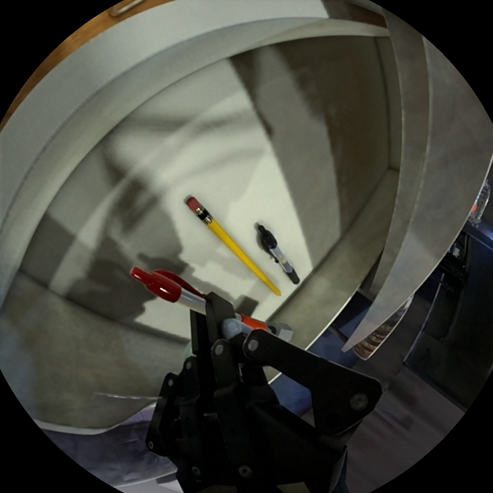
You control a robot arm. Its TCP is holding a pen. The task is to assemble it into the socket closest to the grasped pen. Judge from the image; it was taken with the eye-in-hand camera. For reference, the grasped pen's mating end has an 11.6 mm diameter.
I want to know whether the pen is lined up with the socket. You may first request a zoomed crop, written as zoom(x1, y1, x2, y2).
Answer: zoom(220, 270, 320, 370)
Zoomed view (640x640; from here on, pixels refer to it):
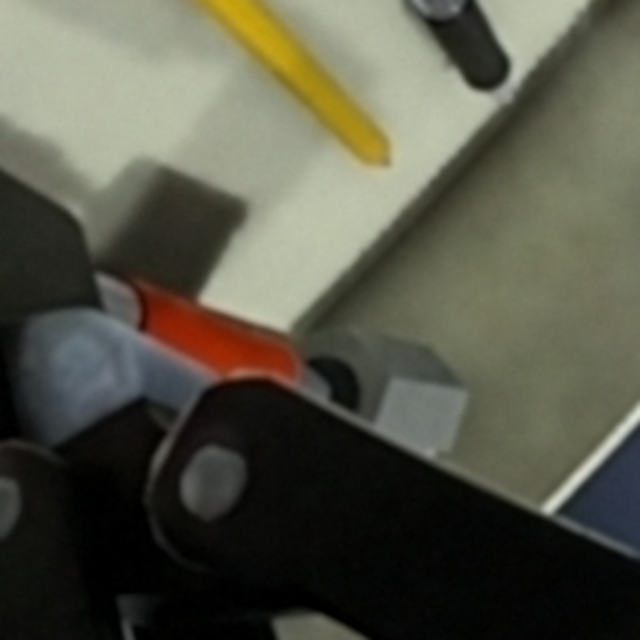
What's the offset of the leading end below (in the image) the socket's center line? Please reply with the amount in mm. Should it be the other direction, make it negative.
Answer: 0.1
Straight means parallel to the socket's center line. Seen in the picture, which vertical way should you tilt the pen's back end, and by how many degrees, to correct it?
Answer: Down, 5°
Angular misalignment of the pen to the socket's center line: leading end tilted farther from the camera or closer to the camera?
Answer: Closer
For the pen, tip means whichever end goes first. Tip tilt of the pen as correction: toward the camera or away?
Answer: As correction, the tip should be tilted 4° away from the camera.
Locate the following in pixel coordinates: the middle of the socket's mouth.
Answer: (323,394)
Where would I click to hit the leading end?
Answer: (318,394)
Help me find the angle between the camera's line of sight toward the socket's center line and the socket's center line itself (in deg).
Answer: 24°
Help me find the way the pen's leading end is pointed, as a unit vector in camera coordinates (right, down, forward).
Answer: [0.55, 0.51, 0.66]
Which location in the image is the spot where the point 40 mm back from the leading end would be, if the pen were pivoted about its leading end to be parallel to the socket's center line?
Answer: (192,375)
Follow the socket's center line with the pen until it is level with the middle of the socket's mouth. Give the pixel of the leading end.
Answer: (321,394)
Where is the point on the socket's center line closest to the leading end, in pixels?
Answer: (319,393)
